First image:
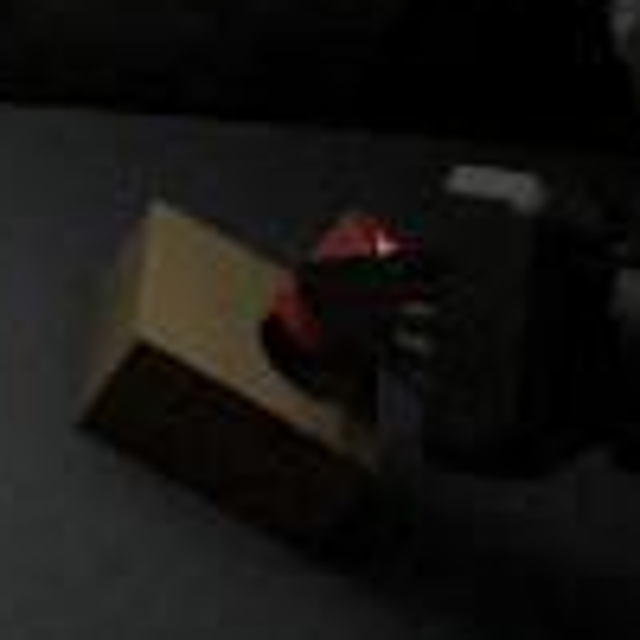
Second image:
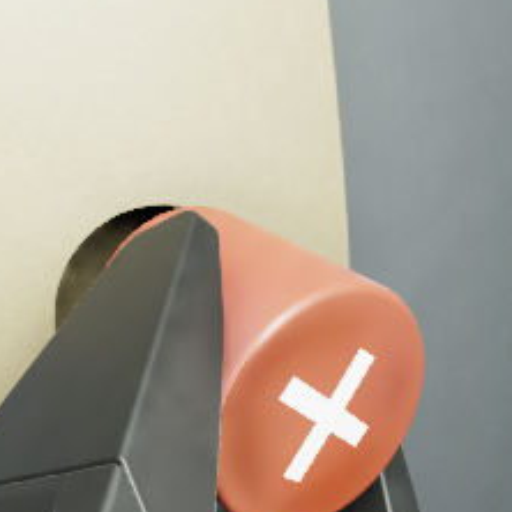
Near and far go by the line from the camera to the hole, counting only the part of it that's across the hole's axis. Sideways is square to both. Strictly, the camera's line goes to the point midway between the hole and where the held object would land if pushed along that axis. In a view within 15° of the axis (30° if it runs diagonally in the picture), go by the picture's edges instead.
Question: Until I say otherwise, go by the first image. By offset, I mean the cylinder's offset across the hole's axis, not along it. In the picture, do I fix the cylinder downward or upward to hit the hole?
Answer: Fix it downward in the picture.
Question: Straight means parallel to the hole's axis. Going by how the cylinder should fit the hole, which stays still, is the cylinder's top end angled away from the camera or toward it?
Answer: The top end is angled 14 degrees away from the camera.
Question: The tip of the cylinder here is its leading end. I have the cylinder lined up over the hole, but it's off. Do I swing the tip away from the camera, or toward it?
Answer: Away from the camera.
